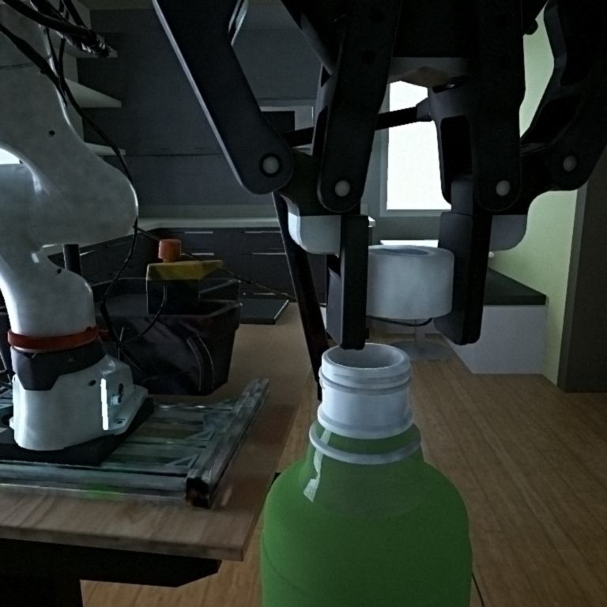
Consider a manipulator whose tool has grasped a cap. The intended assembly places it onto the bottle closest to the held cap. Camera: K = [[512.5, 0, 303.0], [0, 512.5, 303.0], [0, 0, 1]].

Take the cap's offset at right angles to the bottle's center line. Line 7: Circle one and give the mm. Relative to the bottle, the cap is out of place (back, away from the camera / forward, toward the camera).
Back, away from the camera, 8.1 mm

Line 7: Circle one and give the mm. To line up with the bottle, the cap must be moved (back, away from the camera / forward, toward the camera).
Forward, toward the camera, 8.1 mm

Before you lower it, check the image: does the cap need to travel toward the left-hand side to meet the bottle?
Yes

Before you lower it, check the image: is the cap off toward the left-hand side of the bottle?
No
